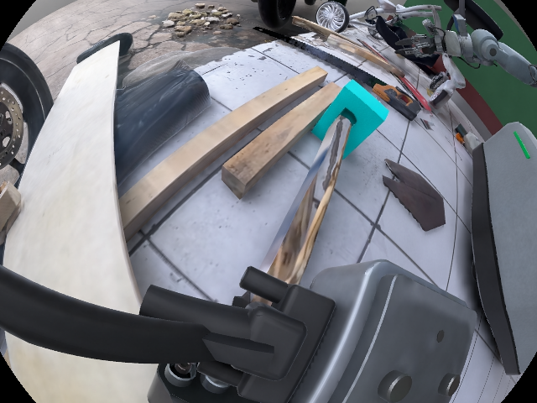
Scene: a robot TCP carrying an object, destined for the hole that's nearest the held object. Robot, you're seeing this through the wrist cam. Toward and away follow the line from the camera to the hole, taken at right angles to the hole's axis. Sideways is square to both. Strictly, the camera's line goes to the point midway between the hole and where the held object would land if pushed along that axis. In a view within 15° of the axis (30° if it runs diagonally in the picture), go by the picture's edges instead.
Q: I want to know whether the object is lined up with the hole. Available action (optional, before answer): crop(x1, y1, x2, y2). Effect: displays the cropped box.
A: crop(250, 100, 390, 240)
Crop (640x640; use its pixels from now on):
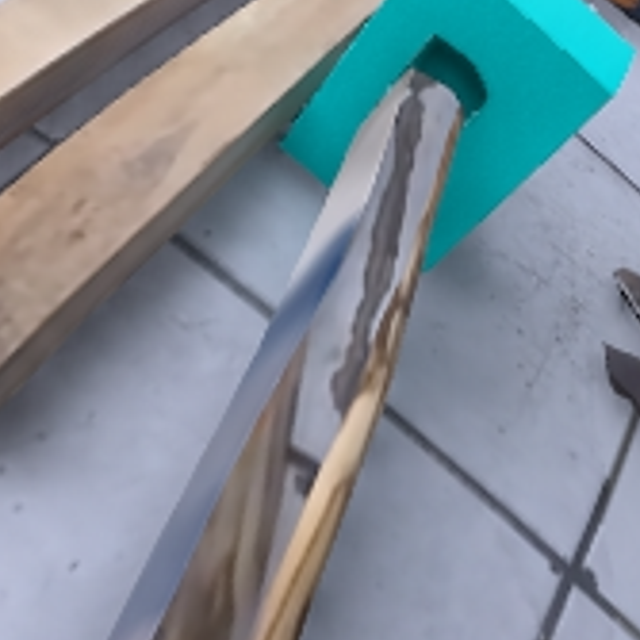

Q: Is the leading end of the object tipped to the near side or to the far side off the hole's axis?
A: Near side

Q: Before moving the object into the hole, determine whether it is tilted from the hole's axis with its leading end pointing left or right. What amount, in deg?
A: Left, 14°

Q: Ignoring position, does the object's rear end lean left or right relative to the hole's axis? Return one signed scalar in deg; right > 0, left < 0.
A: 14

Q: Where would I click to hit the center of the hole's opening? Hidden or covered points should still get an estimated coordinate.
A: (433, 98)

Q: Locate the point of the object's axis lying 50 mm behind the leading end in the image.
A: (367, 246)

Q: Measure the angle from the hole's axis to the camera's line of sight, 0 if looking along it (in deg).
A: 33°

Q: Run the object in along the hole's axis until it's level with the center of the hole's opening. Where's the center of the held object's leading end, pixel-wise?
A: (431, 97)

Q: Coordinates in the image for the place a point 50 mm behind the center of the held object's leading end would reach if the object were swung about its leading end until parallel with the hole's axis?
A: (339, 205)
